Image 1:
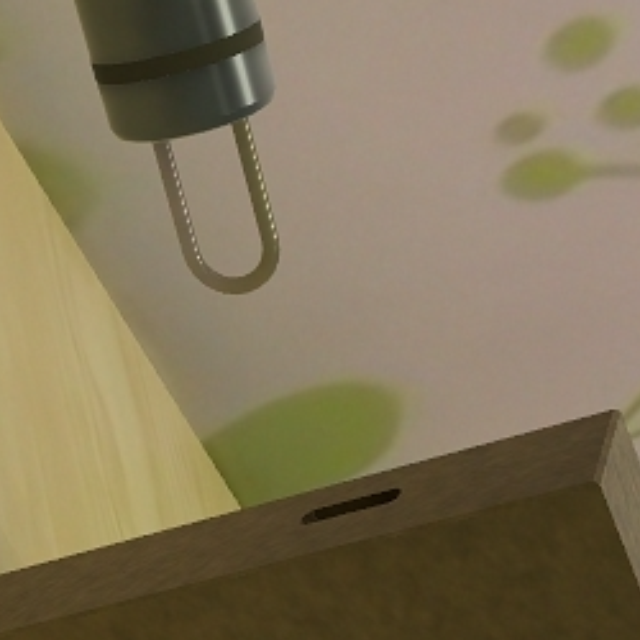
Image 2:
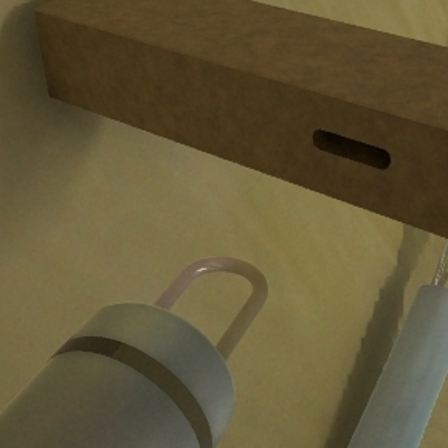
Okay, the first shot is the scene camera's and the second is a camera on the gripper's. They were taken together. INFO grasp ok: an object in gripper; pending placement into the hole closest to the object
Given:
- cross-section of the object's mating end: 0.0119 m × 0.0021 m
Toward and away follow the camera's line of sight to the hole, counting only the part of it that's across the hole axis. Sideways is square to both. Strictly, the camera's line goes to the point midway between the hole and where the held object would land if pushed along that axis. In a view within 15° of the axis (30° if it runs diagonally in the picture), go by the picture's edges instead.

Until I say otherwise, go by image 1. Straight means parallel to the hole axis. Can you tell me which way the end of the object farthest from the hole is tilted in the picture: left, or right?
Right
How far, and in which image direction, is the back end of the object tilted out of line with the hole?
9° to the right
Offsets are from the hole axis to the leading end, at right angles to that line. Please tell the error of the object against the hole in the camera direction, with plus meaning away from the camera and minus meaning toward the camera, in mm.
-1.2 mm
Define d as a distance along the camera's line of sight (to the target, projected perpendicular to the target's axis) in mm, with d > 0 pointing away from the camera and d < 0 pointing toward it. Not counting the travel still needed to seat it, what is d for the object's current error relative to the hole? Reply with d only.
-1.2
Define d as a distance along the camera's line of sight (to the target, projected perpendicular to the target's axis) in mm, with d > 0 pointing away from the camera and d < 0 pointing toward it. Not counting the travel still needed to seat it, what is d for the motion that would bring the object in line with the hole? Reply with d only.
1.2
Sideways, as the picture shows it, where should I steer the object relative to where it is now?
Further right
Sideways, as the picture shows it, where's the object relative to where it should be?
Too far left
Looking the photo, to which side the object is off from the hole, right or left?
Left
